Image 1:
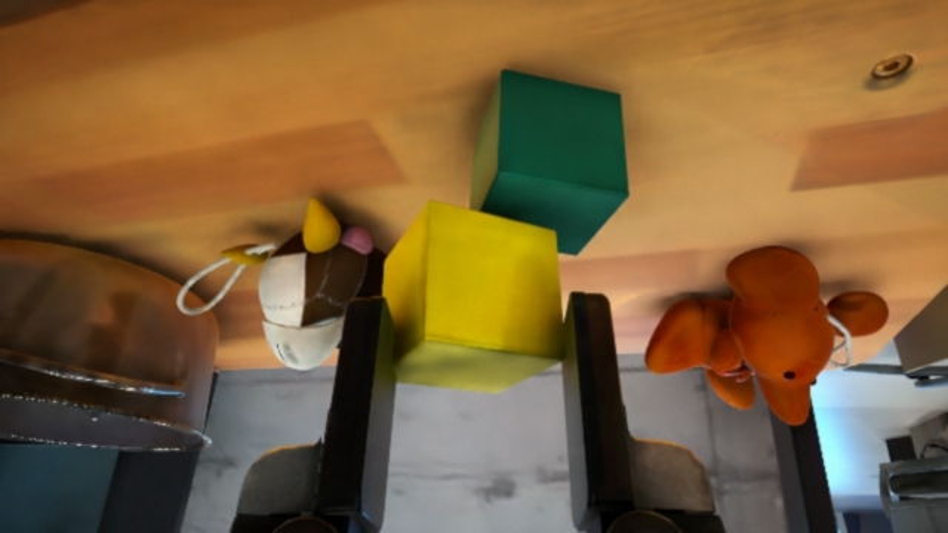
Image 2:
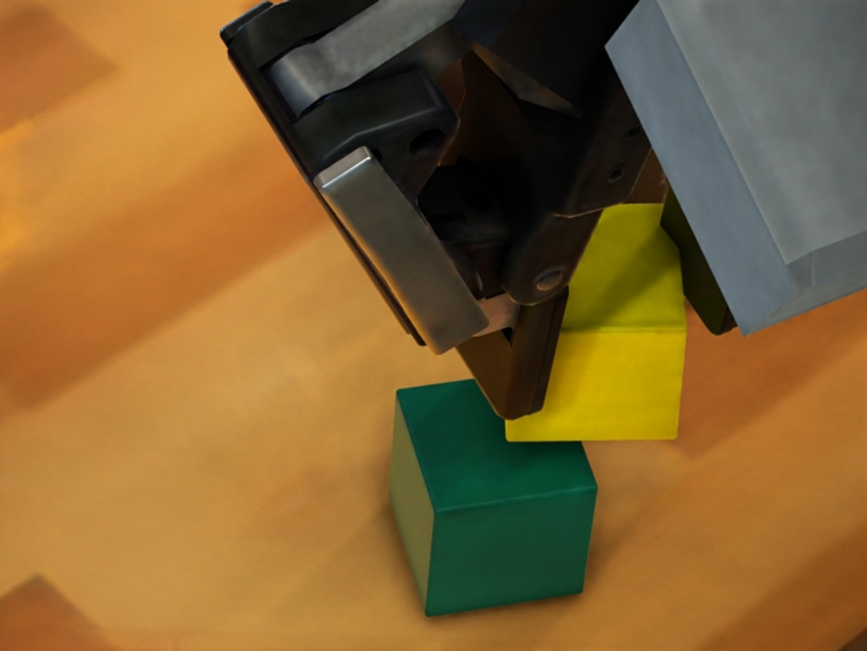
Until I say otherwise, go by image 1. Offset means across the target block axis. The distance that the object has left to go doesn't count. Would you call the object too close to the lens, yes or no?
Yes
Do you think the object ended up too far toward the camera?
Yes
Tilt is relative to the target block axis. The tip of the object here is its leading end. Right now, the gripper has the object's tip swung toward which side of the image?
Left
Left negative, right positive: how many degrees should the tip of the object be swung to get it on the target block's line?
3°
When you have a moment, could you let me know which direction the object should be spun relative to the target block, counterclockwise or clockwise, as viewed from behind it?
Counterclockwise
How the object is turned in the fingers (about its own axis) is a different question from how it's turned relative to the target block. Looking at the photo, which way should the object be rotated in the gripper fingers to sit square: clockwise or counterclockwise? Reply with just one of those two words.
counterclockwise
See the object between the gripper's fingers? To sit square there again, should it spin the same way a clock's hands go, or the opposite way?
It should spin the opposite way to a clock's hands, by 27°.
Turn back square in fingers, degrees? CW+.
-27°
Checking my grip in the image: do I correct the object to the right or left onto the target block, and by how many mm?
Right, 17.1 mm
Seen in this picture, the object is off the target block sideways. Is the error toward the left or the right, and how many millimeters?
Toward the left, 17.1 mm
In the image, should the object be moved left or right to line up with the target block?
Right
